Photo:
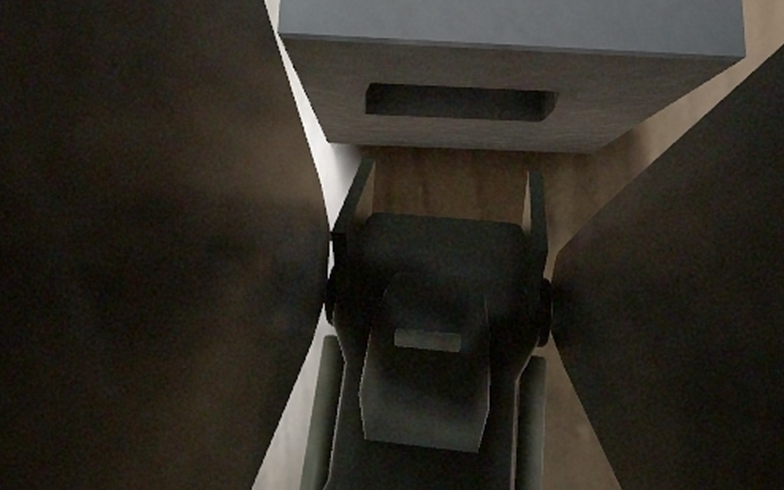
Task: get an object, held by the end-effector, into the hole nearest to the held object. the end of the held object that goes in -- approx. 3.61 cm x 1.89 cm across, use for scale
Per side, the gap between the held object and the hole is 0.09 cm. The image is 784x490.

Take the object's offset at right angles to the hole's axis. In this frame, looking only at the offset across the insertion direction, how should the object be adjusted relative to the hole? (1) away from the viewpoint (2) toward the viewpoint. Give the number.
1
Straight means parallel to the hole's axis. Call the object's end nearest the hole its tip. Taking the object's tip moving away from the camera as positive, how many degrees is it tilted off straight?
9°
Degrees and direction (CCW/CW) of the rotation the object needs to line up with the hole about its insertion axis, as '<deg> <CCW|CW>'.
9 CW
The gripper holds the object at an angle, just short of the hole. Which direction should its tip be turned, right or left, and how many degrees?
Left, 4 degrees
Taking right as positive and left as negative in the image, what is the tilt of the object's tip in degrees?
4°
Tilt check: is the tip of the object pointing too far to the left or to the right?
right
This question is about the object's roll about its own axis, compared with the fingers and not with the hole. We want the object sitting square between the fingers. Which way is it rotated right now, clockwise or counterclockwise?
Right now it's rotated counterclockwise, by 9°.
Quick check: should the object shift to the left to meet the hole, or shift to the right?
It should shift to the right.
